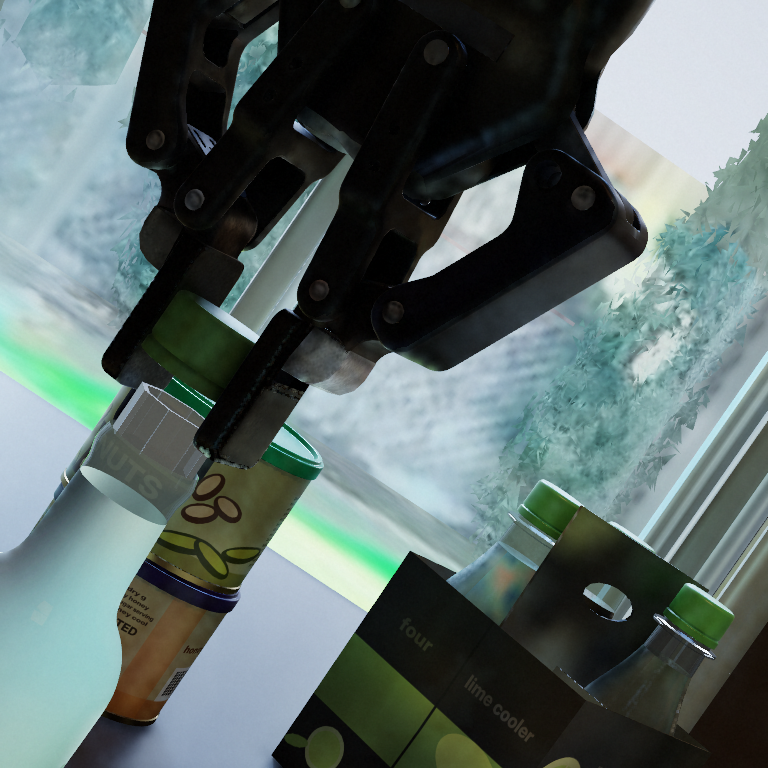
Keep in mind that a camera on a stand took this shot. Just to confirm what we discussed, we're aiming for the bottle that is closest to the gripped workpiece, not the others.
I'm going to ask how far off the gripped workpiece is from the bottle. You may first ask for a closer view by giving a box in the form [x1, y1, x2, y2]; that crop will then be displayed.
[100, 280, 300, 480]
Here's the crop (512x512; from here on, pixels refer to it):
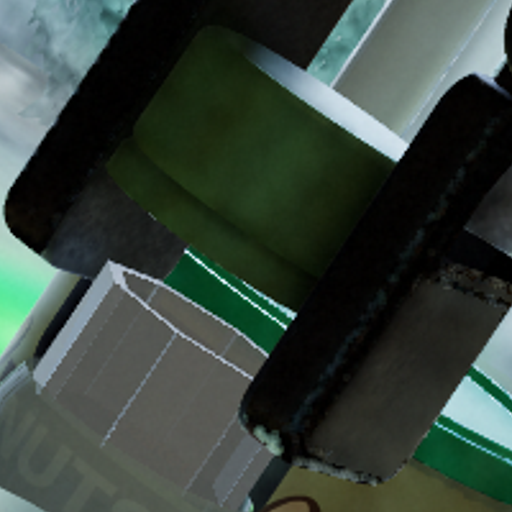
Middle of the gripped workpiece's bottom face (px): (233, 252)
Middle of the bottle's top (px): (208, 331)
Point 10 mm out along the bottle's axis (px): (270, 240)
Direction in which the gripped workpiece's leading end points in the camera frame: [-0.57, 0.82, 0.07]
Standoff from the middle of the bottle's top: 7 mm
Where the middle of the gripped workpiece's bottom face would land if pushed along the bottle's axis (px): (187, 319)

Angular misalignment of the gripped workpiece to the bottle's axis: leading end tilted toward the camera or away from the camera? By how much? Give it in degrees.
Toward, 1°

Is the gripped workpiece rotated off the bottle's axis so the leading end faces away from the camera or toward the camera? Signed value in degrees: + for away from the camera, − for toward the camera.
-1

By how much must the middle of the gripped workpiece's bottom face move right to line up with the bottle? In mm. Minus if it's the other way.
2

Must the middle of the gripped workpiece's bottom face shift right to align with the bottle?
Yes
